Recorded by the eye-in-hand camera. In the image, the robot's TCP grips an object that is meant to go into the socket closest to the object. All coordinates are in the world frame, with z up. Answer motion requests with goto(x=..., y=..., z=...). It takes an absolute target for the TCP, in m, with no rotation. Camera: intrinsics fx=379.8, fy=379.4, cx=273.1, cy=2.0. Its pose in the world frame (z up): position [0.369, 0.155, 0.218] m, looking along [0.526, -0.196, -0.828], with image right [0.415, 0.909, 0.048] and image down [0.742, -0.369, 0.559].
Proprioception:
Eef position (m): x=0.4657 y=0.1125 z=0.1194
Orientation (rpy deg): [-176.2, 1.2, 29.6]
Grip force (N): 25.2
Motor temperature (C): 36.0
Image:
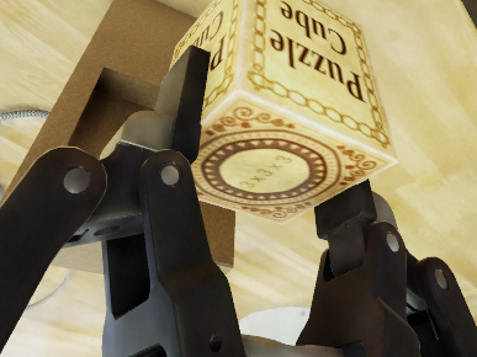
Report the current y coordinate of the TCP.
0.1125 m
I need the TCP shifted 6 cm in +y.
goto(x=0.4657, y=0.1725, z=0.1194)
